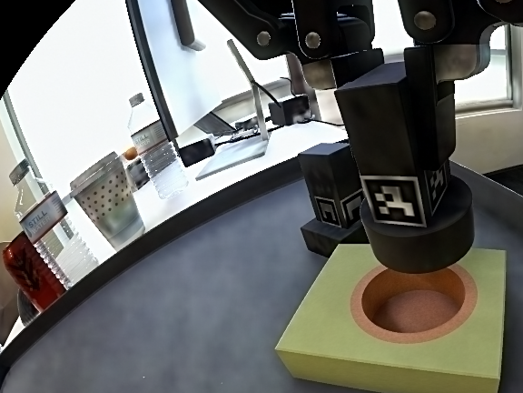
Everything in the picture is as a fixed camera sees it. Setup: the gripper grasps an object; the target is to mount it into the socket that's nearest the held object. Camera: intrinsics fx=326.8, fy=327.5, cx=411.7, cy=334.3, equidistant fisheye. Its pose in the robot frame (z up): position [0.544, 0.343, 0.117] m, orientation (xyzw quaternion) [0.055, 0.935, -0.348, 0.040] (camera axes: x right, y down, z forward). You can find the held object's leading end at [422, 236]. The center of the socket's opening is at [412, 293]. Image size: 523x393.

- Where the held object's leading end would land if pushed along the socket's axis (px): [427, 276]

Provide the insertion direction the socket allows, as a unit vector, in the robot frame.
[0.00, 0.00, -1.00]

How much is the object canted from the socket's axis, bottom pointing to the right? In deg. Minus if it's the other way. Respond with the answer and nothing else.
4

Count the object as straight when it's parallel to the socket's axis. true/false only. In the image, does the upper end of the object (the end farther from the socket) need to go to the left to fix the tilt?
false
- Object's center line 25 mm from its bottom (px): [412, 184]
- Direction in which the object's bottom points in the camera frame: [0.17, 0.52, 0.84]

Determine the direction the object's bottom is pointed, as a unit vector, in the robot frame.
[-0.07, -0.14, -0.99]

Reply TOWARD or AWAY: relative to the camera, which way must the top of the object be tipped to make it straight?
AWAY

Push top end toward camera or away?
away

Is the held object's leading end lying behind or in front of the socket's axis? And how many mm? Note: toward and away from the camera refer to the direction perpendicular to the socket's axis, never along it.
Behind, 9.8 mm

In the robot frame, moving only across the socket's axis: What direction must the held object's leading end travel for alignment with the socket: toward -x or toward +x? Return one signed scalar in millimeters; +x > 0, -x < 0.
7.1
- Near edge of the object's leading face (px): [429, 273]
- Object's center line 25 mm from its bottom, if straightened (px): [416, 179]
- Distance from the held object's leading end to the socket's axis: 12.1 mm
